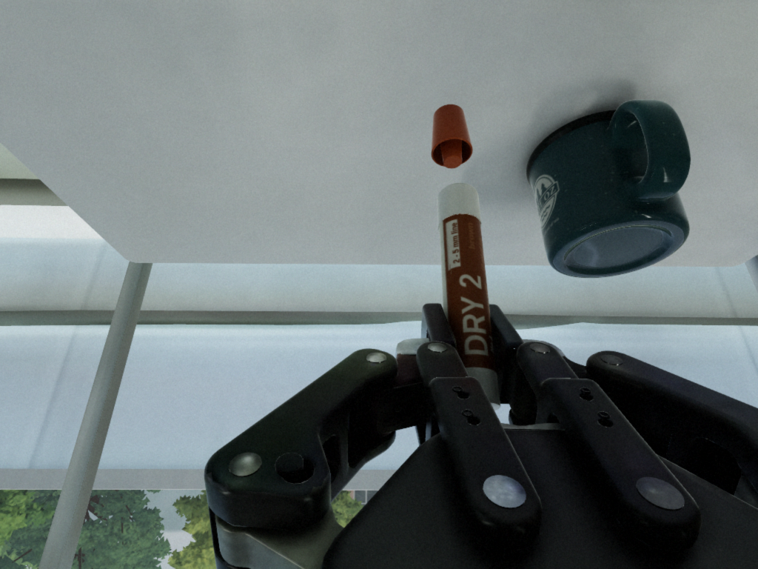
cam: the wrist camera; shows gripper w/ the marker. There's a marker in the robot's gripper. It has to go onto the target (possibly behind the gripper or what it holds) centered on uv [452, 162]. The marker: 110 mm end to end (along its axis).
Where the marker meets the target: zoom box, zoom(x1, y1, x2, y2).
zoom(390, 140, 520, 270)
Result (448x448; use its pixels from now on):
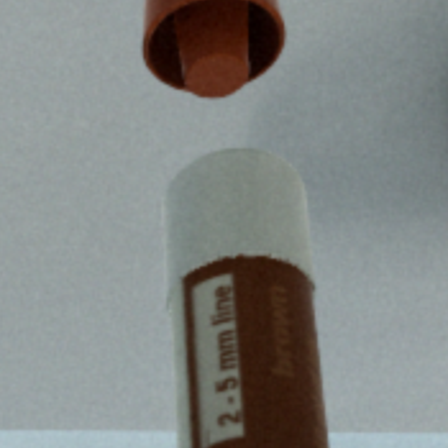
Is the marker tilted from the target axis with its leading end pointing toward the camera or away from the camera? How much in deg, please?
Away, 5°
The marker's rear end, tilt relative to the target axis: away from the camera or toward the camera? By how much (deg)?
Toward, 5°
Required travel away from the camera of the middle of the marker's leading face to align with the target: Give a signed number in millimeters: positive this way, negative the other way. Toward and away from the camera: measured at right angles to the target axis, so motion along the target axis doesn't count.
-0.3
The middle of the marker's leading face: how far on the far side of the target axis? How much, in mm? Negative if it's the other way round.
0.3
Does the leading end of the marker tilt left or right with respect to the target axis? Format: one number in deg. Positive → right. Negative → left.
0
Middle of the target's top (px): (216,78)
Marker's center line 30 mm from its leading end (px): (249,392)
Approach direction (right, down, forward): [0.00, -0.90, 0.43]
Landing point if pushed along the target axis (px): (221,78)
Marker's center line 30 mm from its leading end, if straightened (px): (252,402)
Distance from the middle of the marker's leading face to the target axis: 0.7 mm
